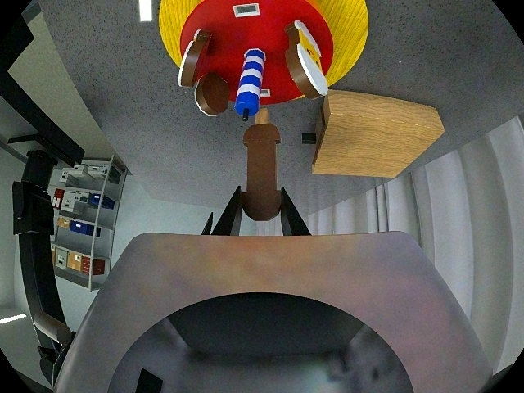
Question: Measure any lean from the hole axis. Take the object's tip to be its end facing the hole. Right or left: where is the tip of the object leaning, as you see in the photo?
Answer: left
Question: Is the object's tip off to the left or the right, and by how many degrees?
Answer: The left, 4°
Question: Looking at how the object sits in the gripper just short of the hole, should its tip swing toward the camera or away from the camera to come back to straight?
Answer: Its tip should swing 7° away from the camera.
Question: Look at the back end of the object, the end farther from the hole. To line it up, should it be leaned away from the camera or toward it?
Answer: Toward it
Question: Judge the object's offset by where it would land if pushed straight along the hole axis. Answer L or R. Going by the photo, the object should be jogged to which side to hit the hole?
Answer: L
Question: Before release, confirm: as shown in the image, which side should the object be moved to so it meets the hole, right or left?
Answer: Left
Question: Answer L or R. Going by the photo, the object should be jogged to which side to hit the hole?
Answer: L
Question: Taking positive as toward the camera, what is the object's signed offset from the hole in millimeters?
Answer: -2.2 mm
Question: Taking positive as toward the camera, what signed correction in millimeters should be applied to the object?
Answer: +2.2 mm
